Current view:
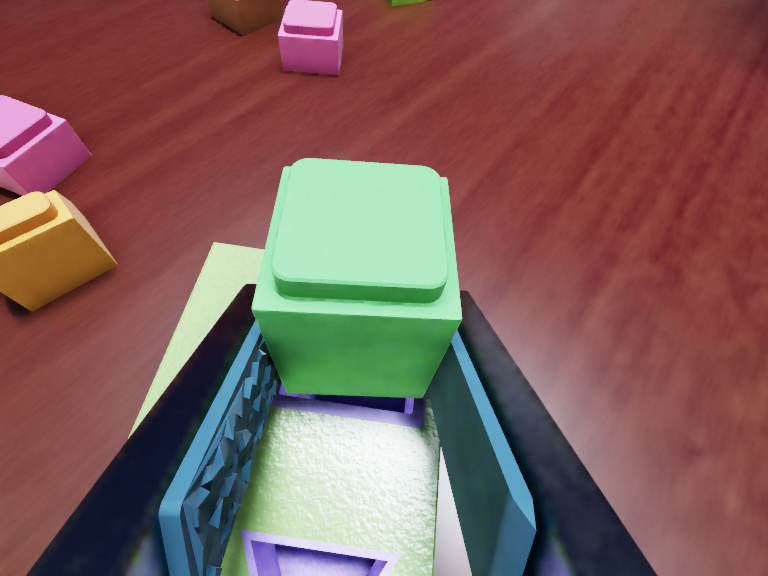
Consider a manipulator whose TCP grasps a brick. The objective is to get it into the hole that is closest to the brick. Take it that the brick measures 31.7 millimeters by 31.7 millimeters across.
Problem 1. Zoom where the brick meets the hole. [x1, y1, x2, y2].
[220, 140, 540, 460]
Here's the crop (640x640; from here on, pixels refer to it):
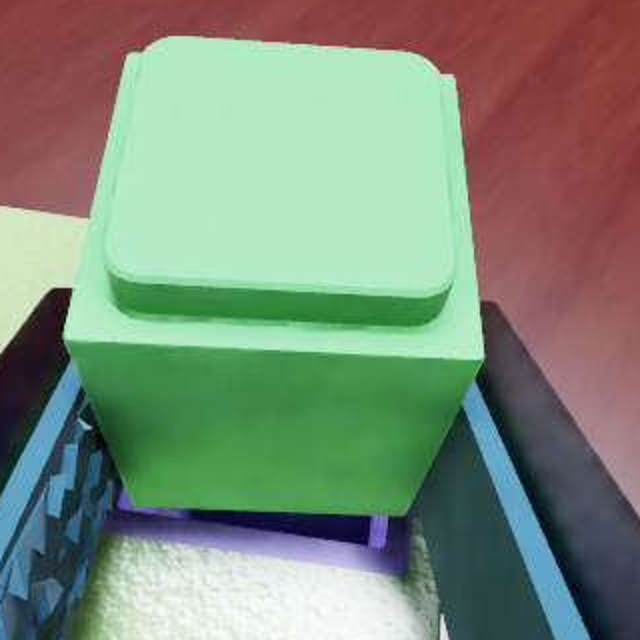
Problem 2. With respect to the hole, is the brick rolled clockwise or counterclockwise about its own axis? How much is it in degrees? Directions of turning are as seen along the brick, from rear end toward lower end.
counterclockwise, 6.5°
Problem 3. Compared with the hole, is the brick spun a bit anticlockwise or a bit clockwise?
anticlockwise
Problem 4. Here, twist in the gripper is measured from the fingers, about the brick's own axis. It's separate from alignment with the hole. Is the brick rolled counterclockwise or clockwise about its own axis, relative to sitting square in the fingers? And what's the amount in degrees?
clockwise, 1.5°
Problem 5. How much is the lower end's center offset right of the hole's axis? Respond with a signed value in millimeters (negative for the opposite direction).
0.4
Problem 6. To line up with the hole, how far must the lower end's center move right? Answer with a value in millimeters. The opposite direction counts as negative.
-0.4
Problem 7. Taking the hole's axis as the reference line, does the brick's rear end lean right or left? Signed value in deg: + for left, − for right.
-0.8
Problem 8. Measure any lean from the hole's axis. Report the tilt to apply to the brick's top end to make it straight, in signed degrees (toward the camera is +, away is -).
+2.8°
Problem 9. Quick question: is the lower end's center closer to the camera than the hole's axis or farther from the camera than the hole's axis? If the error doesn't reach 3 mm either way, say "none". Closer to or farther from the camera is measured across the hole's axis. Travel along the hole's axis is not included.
none
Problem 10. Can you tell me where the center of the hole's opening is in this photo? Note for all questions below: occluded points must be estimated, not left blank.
[273, 403]
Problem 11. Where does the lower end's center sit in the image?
[276, 387]
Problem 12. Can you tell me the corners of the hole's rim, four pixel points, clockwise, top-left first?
[178, 279], [406, 313], [385, 548], [116, 508]
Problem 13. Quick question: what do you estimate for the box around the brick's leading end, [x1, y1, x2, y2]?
[130, 277, 406, 517]
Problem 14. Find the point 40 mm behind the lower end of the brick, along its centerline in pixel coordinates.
[286, 175]
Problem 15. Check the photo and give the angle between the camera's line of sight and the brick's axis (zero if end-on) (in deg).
26.2°
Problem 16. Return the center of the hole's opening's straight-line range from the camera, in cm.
10.4 cm
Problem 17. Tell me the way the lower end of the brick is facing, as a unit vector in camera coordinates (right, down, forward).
[-0.07, 0.54, 0.84]
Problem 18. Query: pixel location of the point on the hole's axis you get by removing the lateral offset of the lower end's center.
[273, 392]
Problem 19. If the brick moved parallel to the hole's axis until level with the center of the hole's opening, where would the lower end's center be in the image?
[276, 399]
